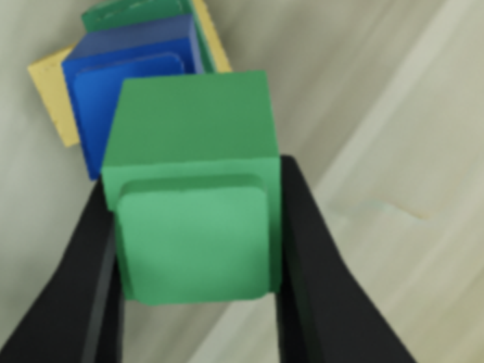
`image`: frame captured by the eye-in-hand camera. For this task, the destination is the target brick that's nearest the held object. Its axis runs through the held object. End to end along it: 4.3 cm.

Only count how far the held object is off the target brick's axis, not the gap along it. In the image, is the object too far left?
No

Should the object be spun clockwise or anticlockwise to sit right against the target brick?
anticlockwise

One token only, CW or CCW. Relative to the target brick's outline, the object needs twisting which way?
CCW

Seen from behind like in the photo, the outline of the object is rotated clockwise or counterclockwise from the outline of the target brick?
clockwise

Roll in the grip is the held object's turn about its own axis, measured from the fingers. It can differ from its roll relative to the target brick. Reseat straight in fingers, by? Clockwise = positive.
+4.4°

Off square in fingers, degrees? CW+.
-4.4°

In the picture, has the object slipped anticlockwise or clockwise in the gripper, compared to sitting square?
anticlockwise

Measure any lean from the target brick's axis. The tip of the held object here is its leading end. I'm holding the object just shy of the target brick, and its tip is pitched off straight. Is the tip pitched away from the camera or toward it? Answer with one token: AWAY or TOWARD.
TOWARD
